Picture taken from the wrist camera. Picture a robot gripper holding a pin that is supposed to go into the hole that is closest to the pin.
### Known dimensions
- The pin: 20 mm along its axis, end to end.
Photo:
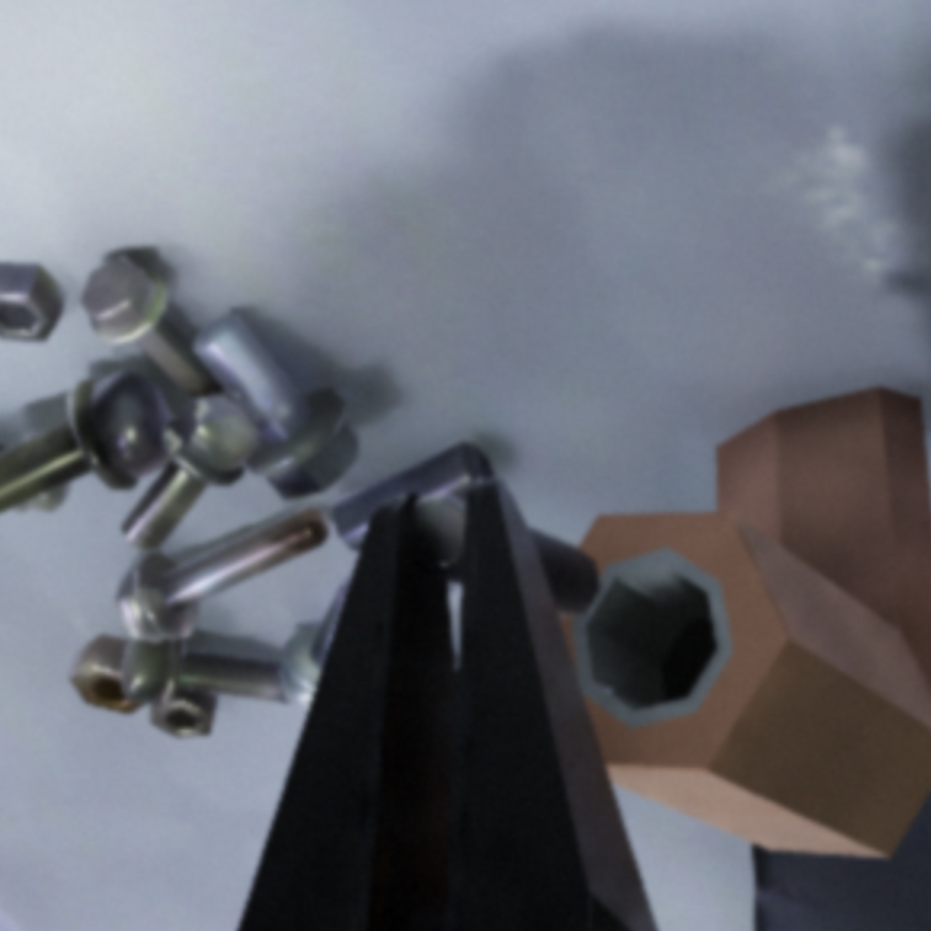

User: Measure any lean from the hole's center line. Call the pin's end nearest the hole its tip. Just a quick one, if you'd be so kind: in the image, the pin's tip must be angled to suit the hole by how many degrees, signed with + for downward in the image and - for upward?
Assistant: +4°
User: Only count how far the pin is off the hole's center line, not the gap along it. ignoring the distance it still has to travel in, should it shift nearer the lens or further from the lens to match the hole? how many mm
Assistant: nearer the lens, 4.5 mm
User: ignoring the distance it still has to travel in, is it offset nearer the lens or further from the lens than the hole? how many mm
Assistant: further from the lens, 4.5 mm
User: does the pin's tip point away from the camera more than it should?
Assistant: yes
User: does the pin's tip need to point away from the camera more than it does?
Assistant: no
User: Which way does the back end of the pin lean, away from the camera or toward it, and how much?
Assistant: Toward the camera, 7 degrees.
